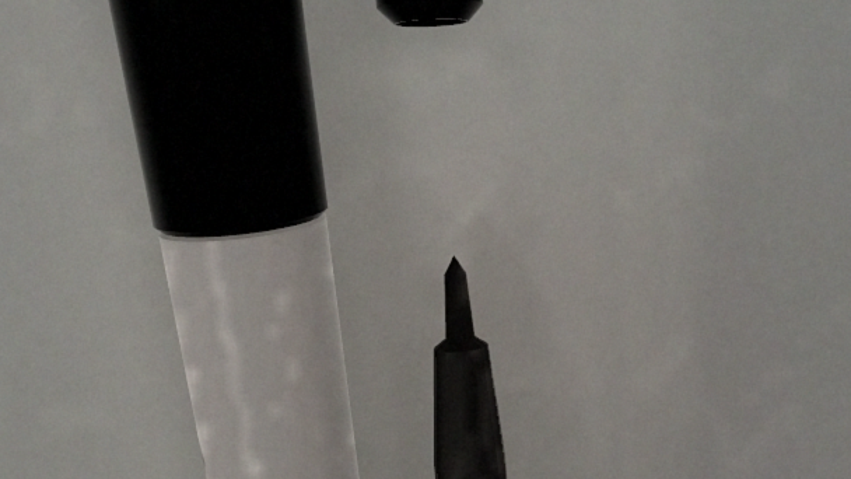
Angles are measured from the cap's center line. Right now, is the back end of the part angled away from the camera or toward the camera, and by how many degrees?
Toward the camera, 10 degrees
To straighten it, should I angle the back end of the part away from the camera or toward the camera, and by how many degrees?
Away from the camera, 10 degrees
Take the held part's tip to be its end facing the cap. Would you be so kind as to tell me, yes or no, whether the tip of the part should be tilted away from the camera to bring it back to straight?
No
